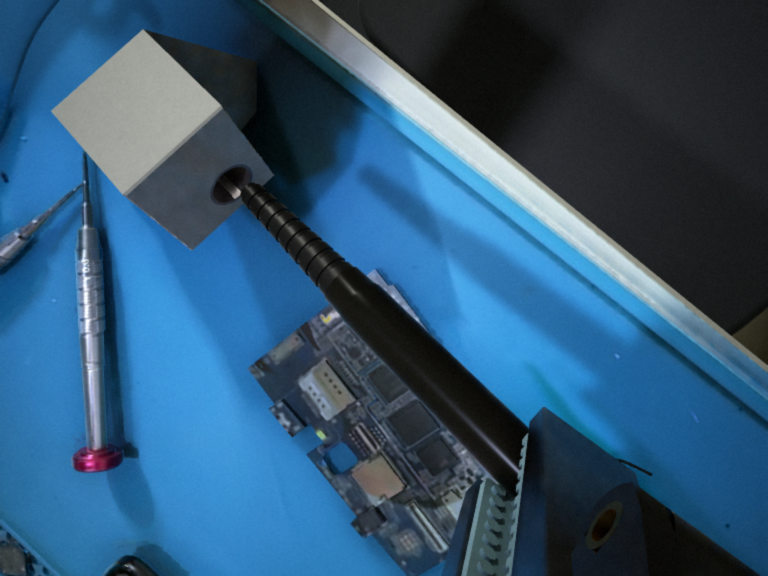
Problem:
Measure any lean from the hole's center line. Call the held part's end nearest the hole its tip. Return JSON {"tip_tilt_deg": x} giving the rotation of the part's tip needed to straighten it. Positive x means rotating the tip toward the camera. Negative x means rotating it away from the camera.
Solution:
{"tip_tilt_deg": -3.8}
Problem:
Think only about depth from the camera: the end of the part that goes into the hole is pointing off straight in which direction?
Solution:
Toward the camera
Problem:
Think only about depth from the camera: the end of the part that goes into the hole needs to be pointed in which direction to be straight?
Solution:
Away from the camera
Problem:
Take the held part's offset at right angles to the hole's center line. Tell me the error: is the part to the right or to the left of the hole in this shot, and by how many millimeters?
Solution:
To the right, 2 millimeters
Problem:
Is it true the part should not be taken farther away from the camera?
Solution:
No
